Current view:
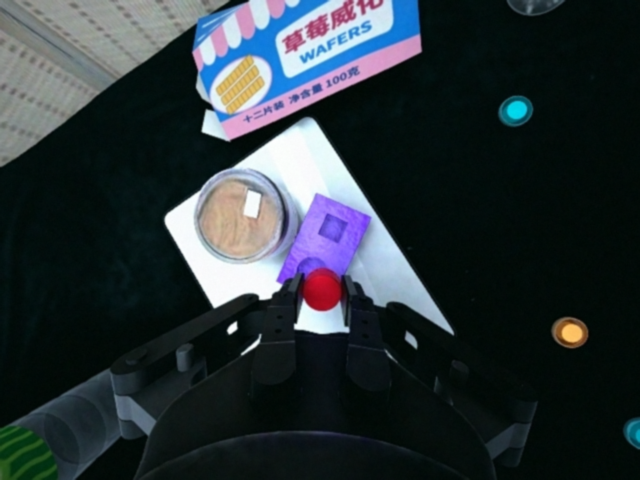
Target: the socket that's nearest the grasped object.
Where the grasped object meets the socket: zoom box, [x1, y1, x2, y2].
[270, 230, 380, 340]
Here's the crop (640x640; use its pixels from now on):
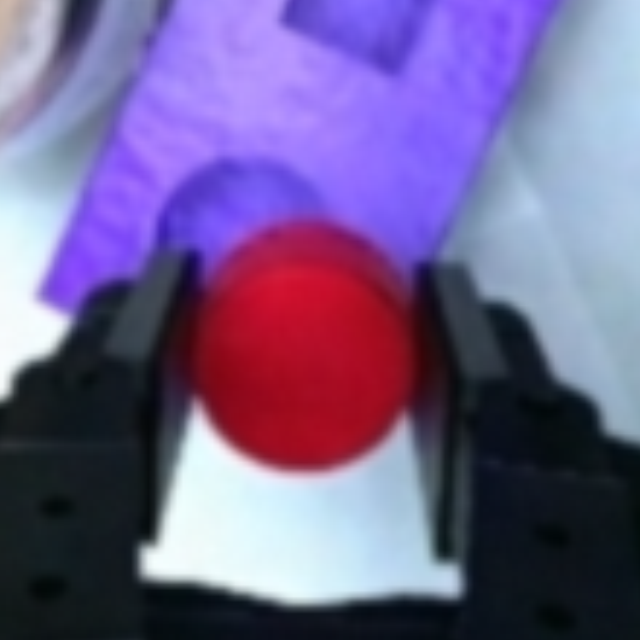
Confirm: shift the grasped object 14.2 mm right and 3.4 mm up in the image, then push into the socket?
Not yet. That move goes the wrong way. Tilt the grasped object's back end 4 deg left and 10 deg up in the image, pivoting on its leading end. Shift the grasped object 14.2 mm left and 3.4 mm up in the image. Then guide it straight in.
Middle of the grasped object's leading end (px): (305, 324)
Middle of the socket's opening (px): (245, 249)
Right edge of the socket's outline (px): (340, 251)
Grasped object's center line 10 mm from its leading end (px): (303, 355)
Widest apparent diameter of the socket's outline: 189 px
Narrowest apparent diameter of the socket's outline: 183 px
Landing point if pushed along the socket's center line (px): (326, 271)
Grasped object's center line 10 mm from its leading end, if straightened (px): (297, 342)
